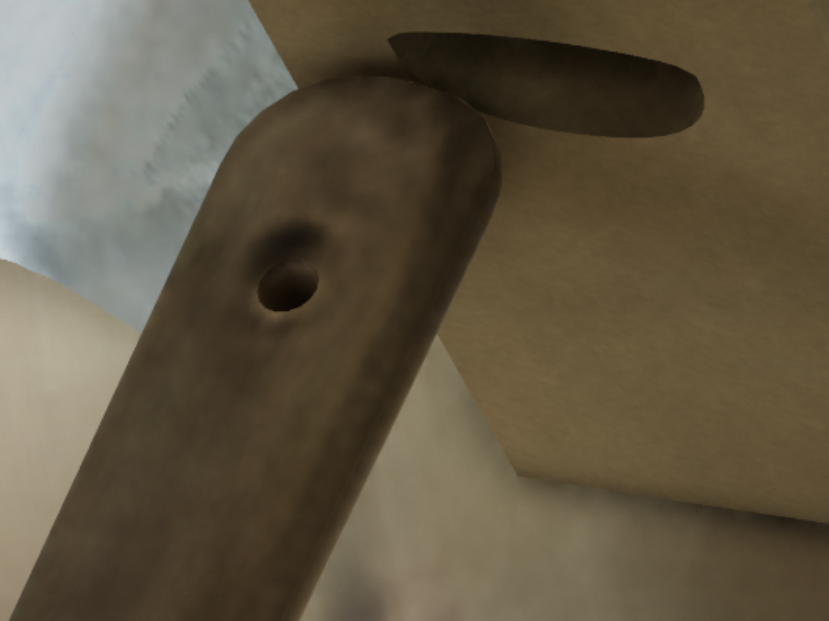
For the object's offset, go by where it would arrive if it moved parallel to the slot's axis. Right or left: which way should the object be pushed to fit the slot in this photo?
It should be pushed to the right.
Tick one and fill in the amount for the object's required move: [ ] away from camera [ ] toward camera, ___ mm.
Toward camera, 11.4 mm
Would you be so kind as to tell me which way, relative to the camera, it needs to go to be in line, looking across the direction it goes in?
Toward the camera
